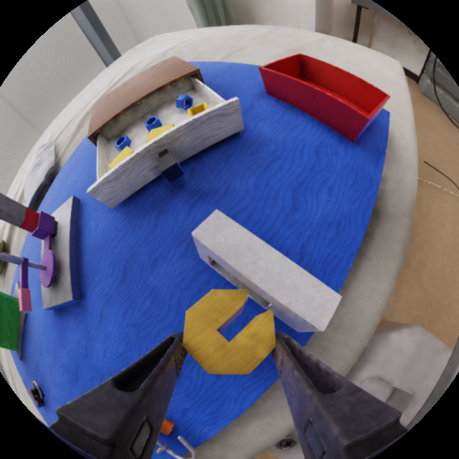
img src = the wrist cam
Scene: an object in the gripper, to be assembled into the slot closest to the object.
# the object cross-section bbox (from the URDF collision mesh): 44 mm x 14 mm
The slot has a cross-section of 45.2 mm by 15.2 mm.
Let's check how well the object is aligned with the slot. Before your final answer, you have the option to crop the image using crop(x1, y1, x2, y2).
crop(130, 210, 360, 440)
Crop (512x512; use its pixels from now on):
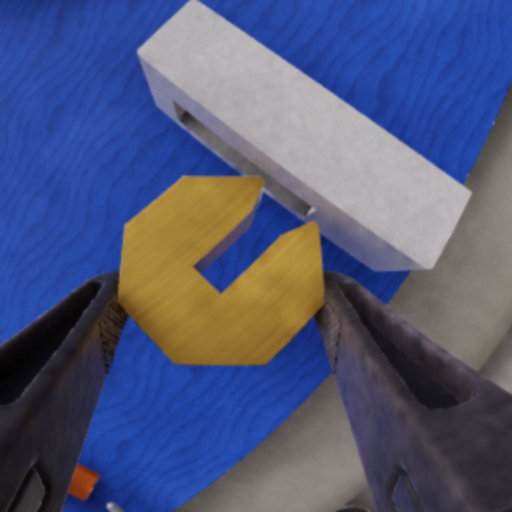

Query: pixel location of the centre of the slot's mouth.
[240, 161]

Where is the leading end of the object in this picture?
[285, 209]

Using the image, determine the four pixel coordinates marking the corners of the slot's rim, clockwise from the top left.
[172, 99], [316, 209], [304, 217], [178, 119]

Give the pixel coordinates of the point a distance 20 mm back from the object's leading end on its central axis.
[227, 266]

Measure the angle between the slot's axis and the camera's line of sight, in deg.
77

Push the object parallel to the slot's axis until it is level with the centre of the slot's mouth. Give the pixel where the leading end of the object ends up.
[293, 198]

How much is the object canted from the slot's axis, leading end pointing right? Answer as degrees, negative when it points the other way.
6

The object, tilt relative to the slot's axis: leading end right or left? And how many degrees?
6° right

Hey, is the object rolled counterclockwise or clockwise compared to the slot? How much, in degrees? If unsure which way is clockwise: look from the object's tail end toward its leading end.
8° counterclockwise

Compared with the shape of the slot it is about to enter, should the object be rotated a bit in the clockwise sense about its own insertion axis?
Yes

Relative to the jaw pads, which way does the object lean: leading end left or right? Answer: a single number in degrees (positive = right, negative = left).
45

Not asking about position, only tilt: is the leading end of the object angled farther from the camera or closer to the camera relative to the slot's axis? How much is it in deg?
6° farther

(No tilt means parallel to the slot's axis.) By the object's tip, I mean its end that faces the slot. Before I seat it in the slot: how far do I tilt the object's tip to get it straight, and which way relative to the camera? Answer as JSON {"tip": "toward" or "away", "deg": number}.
{"tip": "toward", "deg": 6}
